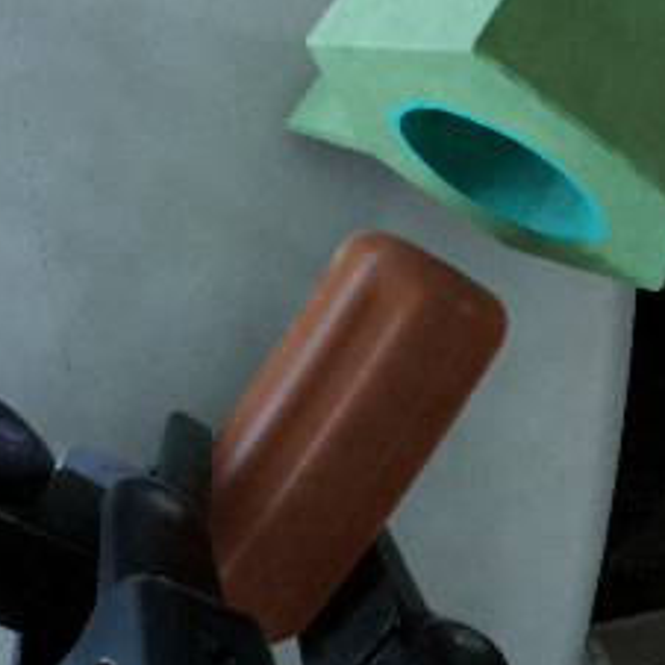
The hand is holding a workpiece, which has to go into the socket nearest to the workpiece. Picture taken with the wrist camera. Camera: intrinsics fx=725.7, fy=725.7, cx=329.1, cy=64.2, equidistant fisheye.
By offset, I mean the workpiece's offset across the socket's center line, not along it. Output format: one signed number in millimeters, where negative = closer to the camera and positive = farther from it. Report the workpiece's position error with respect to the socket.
18

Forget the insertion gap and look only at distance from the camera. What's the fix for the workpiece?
Move it toward the camera.

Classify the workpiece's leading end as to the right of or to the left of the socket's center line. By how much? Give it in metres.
0.000 m

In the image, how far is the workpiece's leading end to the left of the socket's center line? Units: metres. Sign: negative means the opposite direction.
0.000

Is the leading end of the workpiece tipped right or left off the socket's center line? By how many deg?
left, 0.8°

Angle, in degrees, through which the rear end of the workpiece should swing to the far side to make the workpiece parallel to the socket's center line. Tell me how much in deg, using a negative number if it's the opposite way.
-4.4

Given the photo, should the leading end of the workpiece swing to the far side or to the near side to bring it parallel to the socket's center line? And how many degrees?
far side, 4.4°

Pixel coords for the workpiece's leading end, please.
(438, 266)

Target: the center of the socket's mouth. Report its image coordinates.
(494, 177)

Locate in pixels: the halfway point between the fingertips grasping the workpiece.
(256, 510)

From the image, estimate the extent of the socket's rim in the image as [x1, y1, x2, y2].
[398, 107, 596, 237]

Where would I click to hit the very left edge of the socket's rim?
(398, 120)

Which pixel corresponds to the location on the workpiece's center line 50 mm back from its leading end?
(270, 521)

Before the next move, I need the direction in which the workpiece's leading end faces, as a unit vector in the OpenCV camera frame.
[0.54, -0.80, 0.25]

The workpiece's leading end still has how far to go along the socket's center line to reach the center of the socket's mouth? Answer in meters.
0.012 m

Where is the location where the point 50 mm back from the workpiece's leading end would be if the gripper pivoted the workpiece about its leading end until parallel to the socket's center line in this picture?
(262, 523)

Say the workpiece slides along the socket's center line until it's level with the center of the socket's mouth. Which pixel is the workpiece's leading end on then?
(475, 206)
